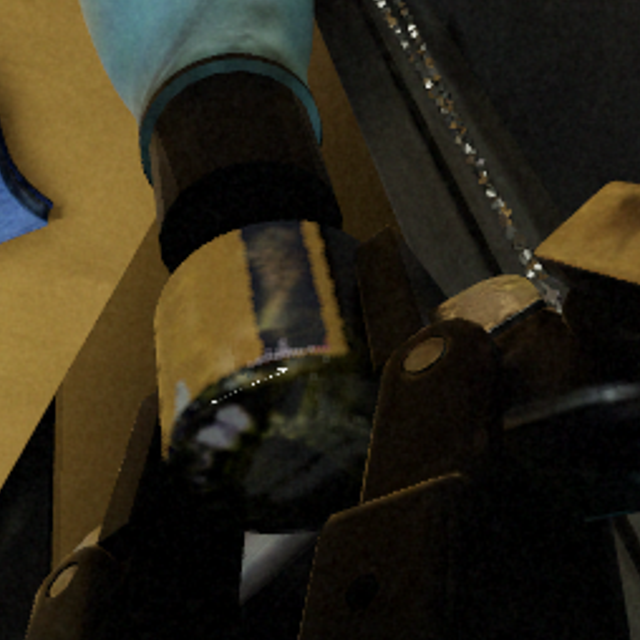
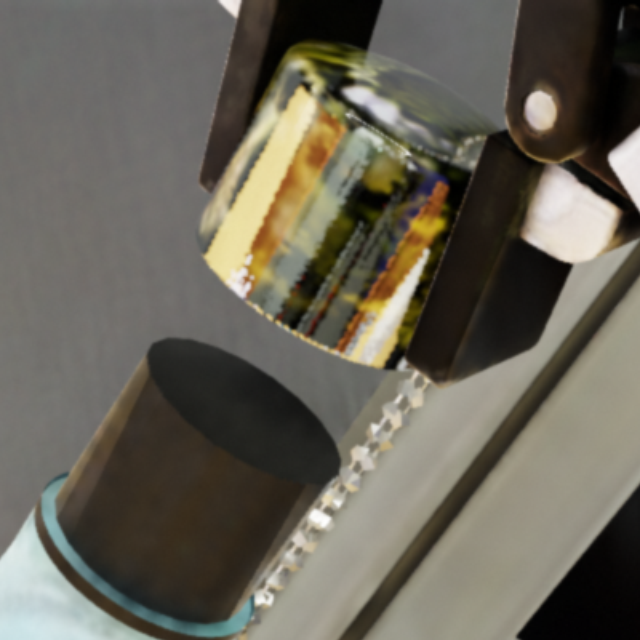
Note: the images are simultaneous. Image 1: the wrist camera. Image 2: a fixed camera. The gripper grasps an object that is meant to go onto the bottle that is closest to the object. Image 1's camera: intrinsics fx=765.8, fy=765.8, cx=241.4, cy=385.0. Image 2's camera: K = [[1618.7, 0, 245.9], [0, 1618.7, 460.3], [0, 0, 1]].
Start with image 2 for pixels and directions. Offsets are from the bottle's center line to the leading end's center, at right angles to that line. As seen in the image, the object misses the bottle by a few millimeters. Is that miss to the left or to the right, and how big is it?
To the left, 1.0 mm
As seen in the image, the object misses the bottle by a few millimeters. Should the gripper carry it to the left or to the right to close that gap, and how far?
To the right, 1.0 mm
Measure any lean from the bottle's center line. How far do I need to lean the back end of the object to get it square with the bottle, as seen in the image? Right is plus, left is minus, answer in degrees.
3°
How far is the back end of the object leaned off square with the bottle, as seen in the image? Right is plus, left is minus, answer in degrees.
-3°
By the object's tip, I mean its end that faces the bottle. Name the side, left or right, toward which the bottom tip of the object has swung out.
right
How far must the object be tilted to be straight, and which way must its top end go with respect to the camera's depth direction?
3 degrees, top end away from the camera
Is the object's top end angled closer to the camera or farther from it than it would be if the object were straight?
It's angled closer to the camera.
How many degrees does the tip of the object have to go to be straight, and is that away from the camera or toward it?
3°, toward the camera
